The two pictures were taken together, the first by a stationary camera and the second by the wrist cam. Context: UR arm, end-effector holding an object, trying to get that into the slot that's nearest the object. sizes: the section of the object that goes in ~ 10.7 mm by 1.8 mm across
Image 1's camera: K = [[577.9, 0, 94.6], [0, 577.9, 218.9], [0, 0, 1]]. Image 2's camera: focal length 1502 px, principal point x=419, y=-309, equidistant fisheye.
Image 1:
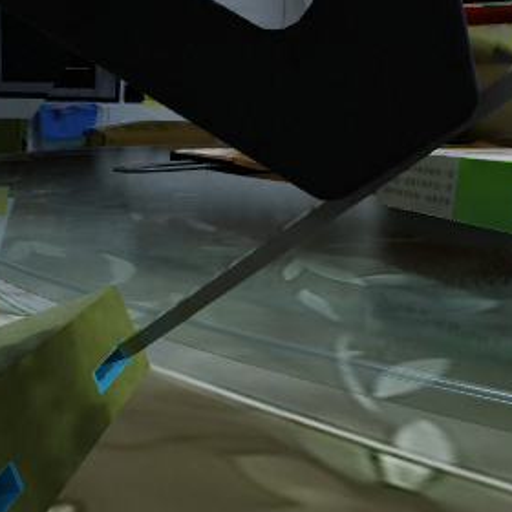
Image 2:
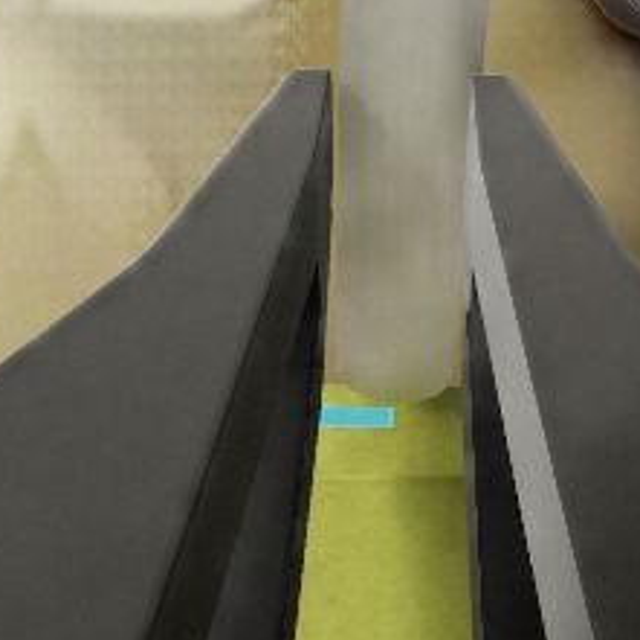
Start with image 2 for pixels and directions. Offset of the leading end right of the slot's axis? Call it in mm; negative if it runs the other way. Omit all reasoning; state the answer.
6.2
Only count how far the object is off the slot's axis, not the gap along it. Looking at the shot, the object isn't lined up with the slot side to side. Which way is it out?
Right
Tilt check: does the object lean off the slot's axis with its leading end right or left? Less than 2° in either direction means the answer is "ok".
ok
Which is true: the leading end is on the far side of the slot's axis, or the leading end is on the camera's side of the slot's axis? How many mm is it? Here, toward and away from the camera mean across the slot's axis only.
camera's side, 3.2 mm
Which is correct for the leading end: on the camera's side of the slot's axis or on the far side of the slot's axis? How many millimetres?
camera's side, 3.2 mm
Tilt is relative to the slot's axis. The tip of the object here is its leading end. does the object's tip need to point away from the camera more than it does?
no
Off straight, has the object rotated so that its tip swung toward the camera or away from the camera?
Away from the camera
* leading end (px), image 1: x=125, y=348
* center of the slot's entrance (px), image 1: x=113, y=364
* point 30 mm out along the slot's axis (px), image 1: x=337, y=296
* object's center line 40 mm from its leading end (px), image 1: x=431, y=136
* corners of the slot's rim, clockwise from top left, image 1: x=123, y=340, x=130, y=356, x=102, y=391, x=94, y=372
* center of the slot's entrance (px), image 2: x=327, y=416
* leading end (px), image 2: x=392, y=395
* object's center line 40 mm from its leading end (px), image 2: x=407, y=98
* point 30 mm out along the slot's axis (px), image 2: x=326, y=160
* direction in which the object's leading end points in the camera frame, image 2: [-0.04, 0.87, 0.48]
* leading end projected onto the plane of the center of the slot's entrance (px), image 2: x=391, y=438
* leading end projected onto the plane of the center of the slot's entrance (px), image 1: x=87, y=360
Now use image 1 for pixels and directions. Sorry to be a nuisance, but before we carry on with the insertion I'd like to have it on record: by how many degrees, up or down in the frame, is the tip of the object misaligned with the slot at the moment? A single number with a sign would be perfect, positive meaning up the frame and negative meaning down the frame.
-15°
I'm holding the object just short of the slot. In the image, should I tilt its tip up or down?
Up
